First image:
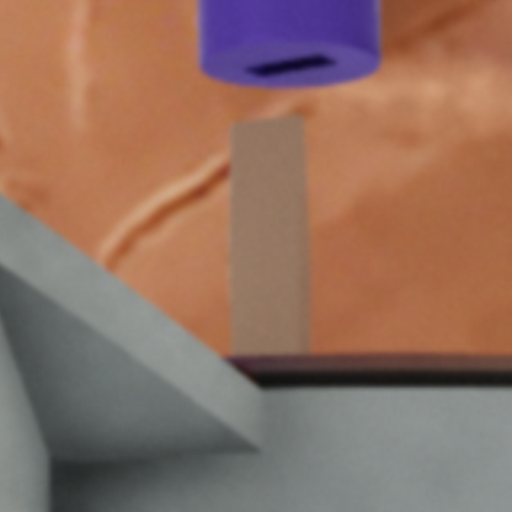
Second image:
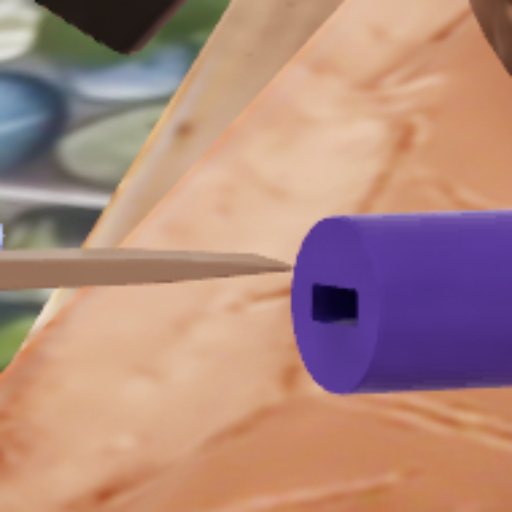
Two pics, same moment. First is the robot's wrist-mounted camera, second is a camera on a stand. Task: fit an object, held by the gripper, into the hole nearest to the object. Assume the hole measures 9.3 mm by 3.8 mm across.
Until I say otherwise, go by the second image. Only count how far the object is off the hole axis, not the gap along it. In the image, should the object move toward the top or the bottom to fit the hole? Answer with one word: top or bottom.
bottom
